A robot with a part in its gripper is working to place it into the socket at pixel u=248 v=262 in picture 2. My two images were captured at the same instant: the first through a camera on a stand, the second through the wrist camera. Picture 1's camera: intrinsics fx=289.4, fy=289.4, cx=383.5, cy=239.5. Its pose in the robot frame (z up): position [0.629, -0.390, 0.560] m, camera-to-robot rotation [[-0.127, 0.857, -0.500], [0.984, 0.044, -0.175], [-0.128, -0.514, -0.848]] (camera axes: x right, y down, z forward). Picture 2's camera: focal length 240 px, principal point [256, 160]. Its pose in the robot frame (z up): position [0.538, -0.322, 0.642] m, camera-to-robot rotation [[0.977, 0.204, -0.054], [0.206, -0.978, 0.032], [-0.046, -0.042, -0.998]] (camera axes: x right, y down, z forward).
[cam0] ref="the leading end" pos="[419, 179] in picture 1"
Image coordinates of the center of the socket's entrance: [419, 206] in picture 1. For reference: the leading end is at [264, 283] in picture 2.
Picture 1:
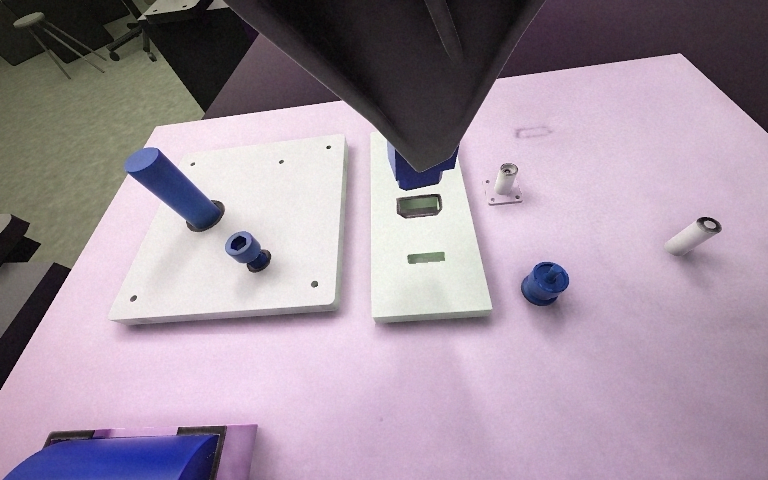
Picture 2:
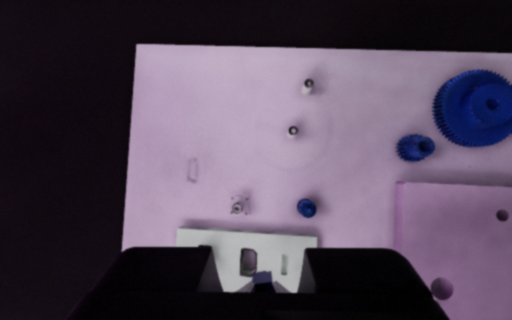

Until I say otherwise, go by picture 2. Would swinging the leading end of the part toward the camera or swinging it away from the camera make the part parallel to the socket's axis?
toward
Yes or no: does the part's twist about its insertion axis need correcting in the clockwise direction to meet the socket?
Yes
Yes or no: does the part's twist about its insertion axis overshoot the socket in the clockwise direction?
No
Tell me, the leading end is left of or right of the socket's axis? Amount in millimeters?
right, 13.6 mm
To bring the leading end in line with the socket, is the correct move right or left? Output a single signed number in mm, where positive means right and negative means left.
-13.6
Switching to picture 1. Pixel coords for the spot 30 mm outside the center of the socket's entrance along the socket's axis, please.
[417, 161]
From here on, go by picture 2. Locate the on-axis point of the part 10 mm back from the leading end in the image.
[264, 290]
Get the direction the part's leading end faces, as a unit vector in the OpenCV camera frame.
[0.04, 0.11, 0.99]
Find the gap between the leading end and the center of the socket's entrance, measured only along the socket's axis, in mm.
33.9 mm
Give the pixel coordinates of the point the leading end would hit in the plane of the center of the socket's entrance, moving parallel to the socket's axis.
[265, 264]
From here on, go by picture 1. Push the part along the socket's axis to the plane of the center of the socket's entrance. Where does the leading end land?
[420, 228]
